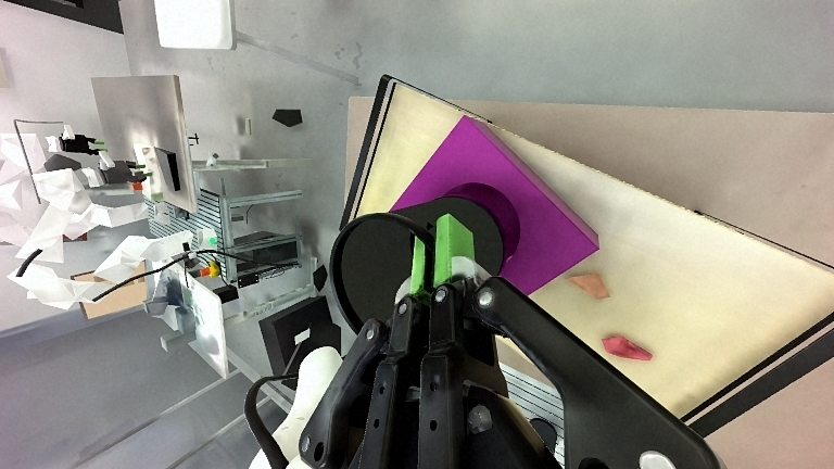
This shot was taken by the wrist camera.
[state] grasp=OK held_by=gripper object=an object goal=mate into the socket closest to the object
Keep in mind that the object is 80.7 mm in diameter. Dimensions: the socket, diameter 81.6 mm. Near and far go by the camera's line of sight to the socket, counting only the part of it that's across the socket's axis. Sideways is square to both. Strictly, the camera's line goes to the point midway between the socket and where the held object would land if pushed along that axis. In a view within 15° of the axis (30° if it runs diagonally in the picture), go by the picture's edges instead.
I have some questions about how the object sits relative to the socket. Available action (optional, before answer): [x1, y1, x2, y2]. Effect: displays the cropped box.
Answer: [330, 110, 560, 340]
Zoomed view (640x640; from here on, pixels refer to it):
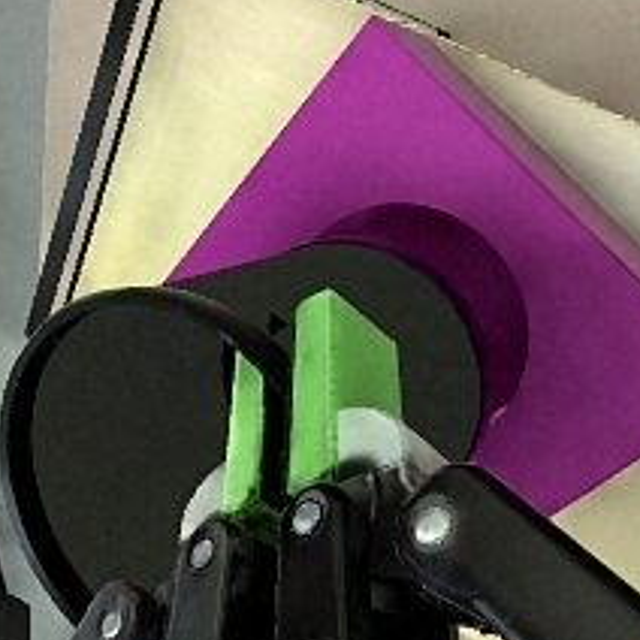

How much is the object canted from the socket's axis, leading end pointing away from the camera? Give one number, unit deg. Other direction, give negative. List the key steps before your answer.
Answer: If it were straight, the object would be seen about 27° from end-on
It's seen about 27° from end-on
Its back end leans 27 - 27 = 0°
=> 0

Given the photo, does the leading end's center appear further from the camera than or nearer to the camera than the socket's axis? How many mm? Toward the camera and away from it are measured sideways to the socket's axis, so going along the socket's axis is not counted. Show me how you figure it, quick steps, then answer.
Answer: Leading end at [353, 374], socket at [395, 332]
Gap along the axis ≈ 29.8 mm
Pushed straight in, it lands at [390, 353]
Its miss has a component of 14.8 px further from the camera
Scale that way ≈ 2.89 px/mm
Offset = 14.8 / 2.89 = 5.1 mm
=> 5.1 mm further

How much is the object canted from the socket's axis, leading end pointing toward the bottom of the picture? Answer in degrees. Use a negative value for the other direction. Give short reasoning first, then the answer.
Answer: Leading end at [353, 374]
50 mm back along its center line: [270, 425]
If it were straight, that would be at [268, 424]
The difference has a component of 2.1 px toward the bottom of the picture
At about 4.24 px/mm, that's 2.1 / 4.24 = 0.5 mm
Its back end leans asin(0.5 / 50) = 1° that way, so its leading end points toward the top of the picture
=> -1
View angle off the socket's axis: 23°
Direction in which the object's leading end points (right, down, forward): [0.51, -0.21, 0.83]
